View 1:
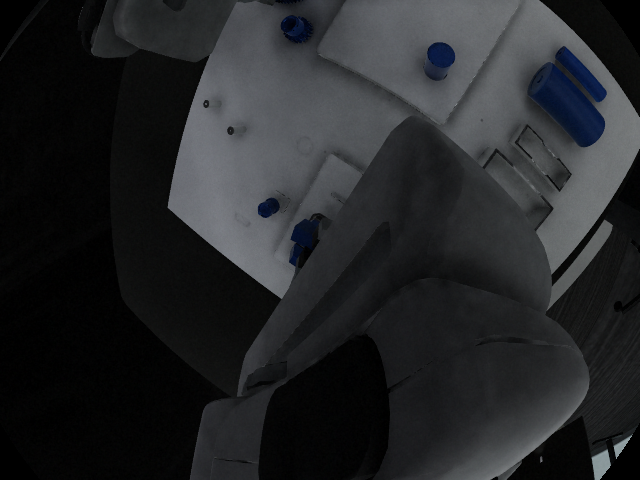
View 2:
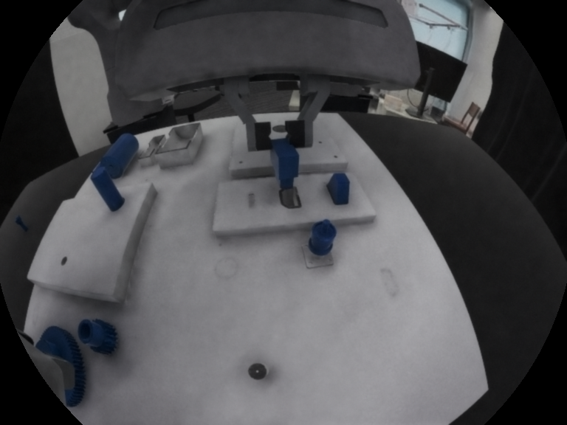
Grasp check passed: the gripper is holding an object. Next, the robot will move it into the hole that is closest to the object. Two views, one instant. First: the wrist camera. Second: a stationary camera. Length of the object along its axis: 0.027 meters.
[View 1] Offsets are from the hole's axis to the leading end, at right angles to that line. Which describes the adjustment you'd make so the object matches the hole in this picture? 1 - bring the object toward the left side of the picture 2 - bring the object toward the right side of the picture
1

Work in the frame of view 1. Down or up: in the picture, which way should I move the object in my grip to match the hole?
down
